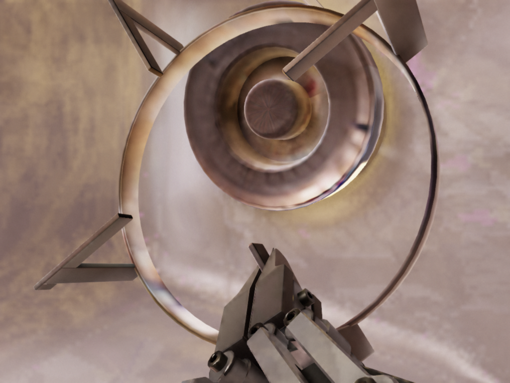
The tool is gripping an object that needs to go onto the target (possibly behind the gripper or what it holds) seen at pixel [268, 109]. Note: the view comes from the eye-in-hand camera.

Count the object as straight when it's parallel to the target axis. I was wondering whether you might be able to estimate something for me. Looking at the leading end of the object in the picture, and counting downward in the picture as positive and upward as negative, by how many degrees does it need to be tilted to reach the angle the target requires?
-16.6°
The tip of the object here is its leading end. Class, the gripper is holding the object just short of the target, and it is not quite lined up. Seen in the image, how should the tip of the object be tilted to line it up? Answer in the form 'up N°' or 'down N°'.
up 16.6°
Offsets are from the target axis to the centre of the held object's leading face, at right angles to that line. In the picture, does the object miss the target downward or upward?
It misses downward in the picture.
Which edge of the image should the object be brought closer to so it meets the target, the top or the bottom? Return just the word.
top
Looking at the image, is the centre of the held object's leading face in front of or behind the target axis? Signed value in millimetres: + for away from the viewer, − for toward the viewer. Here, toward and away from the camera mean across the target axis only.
-19
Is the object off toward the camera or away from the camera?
toward the camera
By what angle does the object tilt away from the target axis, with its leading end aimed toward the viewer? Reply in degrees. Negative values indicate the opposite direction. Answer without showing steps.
1.5
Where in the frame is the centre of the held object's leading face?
(263, 175)
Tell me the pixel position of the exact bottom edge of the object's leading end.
(258, 347)
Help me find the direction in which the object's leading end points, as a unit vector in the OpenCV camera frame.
[0.45, 0.14, 0.88]
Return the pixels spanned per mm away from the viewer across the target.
1.3
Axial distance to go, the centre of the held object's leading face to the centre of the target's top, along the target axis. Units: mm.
62 mm
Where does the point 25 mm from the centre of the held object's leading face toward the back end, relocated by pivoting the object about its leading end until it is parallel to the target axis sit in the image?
(243, 181)
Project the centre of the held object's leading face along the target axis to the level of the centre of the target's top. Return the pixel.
(299, 165)
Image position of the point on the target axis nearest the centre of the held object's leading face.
(225, 107)
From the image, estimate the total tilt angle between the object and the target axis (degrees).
16.7
